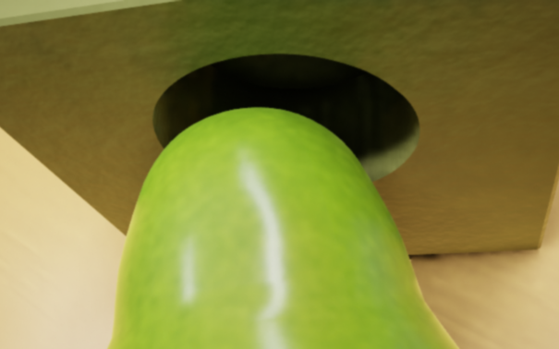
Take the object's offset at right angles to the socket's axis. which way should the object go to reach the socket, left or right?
right
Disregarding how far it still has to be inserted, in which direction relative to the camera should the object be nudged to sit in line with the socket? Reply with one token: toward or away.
away
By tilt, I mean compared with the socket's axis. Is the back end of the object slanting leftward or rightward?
It slants rightward.
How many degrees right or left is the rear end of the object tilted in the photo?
11° right.
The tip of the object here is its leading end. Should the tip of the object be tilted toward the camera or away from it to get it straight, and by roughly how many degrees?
Away from the camera, 8°
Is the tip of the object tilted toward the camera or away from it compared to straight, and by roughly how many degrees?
Toward the camera, 8°
